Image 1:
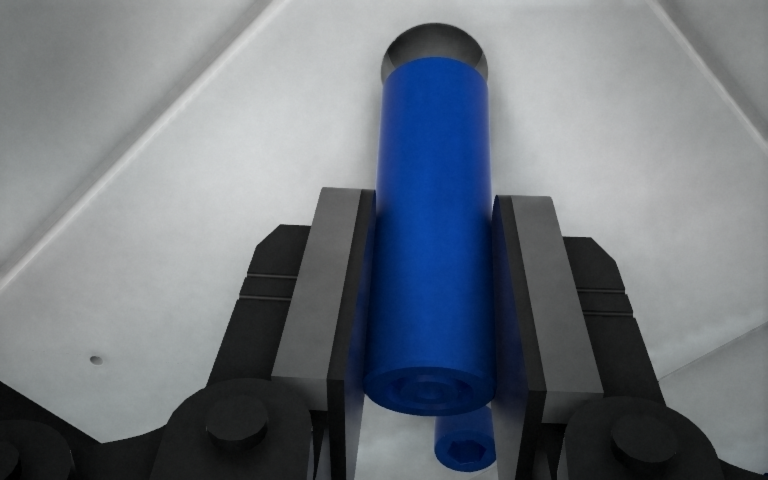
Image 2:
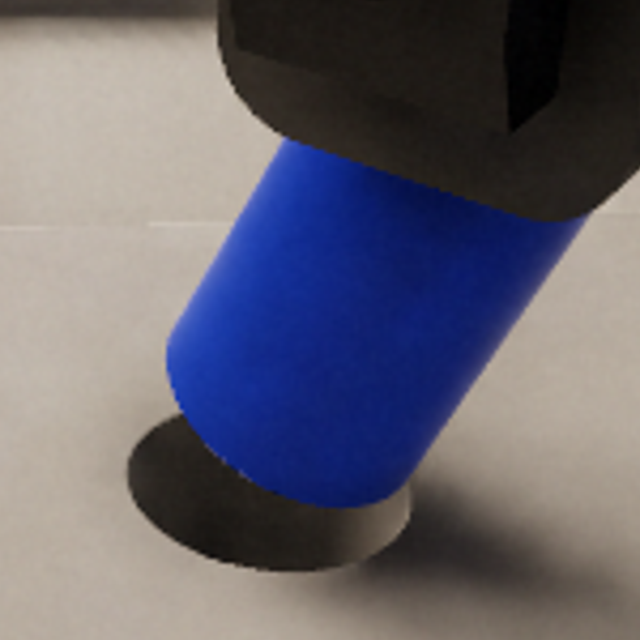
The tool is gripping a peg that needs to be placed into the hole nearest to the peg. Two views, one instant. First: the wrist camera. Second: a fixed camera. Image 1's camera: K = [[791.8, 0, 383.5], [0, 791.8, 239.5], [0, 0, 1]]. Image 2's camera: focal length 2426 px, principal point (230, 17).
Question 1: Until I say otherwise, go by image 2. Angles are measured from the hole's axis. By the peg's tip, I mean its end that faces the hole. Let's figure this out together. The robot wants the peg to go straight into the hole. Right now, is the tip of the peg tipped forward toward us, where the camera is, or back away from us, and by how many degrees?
Back away from us, 9 degrees.
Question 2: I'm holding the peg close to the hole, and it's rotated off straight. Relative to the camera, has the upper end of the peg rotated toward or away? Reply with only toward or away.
toward
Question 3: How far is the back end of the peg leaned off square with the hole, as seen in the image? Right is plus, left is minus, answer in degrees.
19°
